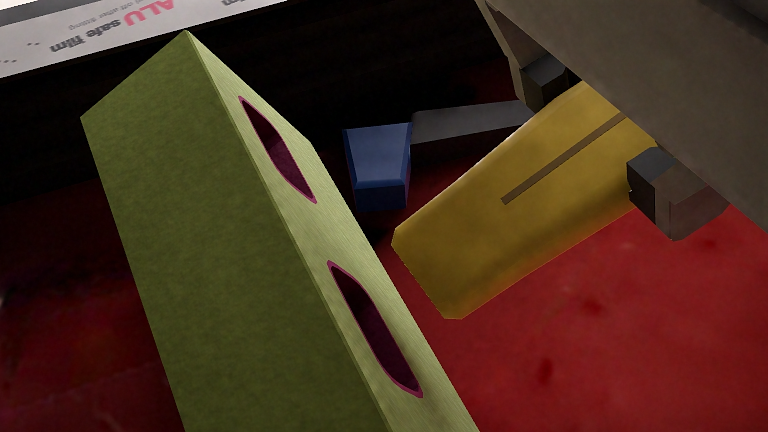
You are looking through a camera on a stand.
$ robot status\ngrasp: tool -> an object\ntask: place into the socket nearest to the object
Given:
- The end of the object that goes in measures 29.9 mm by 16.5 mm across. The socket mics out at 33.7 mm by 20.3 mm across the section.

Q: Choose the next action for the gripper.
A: Tilt the object's tail end 9 deg toward the camera, pivoting on its leading end. Roll it 7 deg clockwise, as seen from its tail end. Move the object 2.7 mm down in the image and 14.7 mm toward the camera. Then slide it straight in.
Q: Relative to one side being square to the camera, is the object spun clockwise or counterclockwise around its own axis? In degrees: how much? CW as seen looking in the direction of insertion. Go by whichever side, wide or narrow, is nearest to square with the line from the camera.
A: clockwise, 24 deg
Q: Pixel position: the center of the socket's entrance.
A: [374, 327]
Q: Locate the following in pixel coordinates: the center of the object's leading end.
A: [416, 281]
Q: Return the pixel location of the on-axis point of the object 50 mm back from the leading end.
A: [580, 164]
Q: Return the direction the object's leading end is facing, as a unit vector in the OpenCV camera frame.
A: [-0.81, 0.58, -0.02]
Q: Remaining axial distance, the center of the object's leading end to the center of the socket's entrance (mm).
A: 12.1 mm
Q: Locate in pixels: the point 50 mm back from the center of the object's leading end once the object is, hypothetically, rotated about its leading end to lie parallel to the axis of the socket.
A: [583, 157]
